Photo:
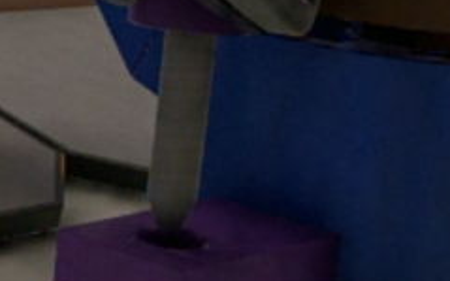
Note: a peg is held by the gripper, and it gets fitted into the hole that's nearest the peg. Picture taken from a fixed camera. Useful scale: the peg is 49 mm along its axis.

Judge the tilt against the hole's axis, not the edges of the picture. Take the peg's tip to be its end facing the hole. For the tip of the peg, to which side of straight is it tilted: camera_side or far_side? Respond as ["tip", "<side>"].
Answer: ["tip", "camera_side"]
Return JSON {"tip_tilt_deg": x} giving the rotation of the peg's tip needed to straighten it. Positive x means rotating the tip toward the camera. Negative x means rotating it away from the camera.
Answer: {"tip_tilt_deg": -3.7}
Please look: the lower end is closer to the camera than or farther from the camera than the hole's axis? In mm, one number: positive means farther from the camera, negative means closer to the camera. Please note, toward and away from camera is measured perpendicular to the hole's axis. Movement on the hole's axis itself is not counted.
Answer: -2
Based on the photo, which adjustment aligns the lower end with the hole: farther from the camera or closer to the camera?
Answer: farther
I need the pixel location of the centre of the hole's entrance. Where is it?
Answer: (172, 237)
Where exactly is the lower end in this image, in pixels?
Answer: (168, 228)
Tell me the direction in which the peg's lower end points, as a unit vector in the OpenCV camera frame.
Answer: [-0.08, 0.97, 0.24]
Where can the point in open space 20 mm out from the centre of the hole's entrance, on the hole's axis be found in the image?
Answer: (191, 75)
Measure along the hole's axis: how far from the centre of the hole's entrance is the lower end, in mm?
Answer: 2 mm
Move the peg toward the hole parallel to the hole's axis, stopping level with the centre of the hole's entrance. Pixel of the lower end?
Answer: (166, 241)
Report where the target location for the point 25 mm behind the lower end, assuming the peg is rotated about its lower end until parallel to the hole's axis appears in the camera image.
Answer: (193, 21)
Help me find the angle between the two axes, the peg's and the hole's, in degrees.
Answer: 3.7 degrees
